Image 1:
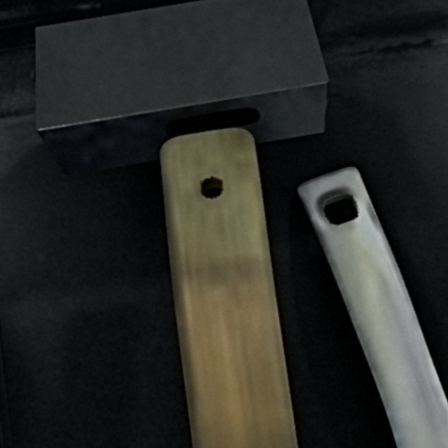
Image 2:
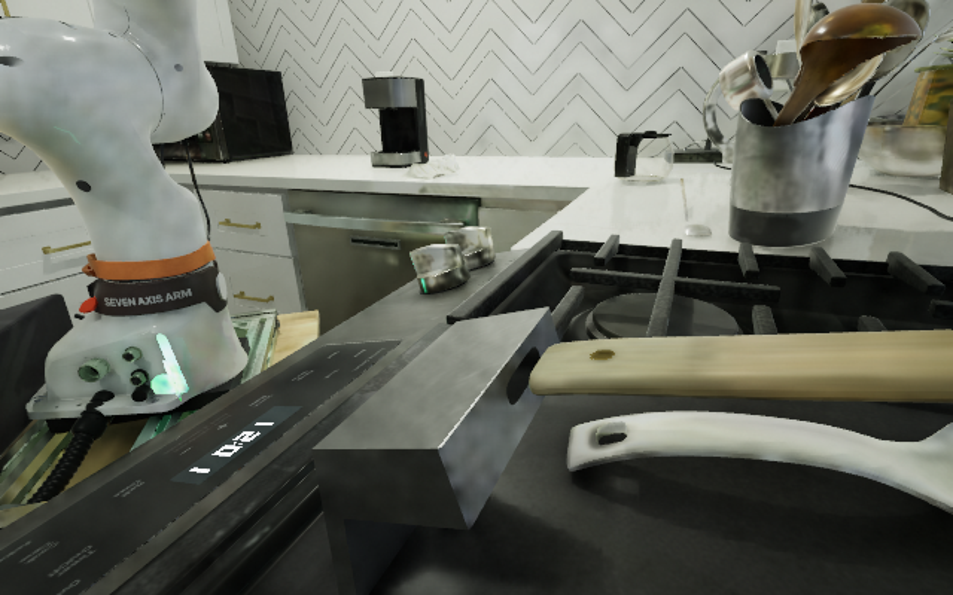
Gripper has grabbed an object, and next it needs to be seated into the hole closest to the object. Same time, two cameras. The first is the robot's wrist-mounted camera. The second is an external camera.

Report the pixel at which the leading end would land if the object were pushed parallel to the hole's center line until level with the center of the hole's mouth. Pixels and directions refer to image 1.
(202,117)
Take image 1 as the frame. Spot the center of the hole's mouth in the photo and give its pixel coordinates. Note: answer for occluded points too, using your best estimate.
(212,122)
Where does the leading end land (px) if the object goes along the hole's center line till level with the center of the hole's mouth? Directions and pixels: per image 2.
(519,369)
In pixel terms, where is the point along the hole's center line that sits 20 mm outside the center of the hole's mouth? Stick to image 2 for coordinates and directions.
(589,367)
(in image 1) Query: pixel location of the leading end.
(205,137)
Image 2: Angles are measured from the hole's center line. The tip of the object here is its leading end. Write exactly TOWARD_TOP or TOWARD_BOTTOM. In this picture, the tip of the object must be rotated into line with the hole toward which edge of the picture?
TOWARD_BOTTOM
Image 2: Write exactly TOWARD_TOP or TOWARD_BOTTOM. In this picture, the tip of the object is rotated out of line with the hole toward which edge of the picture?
TOWARD_TOP
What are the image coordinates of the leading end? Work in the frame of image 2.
(541,367)
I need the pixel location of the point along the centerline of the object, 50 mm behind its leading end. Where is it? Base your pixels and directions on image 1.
(229,306)
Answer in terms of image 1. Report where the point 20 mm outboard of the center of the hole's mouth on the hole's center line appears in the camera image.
(221,179)
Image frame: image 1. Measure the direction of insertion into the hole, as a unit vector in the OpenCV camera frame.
[-0.16, -0.90, 0.41]
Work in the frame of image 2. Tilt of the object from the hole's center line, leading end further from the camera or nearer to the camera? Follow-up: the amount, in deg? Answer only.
nearer, 1°
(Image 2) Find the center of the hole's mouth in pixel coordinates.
(524,373)
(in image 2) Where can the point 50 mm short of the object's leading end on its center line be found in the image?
(739,362)
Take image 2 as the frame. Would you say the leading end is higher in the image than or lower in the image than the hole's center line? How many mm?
higher, 1.3 mm
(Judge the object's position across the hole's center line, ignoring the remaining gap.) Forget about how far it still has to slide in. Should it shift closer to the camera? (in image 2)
No
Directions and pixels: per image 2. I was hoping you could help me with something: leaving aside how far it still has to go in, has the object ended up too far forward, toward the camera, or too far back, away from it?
forward
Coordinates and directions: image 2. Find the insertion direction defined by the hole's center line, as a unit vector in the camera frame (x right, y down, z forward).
[-0.86, 0.16, 0.49]
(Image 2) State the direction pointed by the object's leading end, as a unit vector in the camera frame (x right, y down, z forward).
[-0.87, 0.09, 0.49]
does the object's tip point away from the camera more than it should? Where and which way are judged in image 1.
no
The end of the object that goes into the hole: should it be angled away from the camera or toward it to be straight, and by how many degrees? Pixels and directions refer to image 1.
Away from the camera, 4°
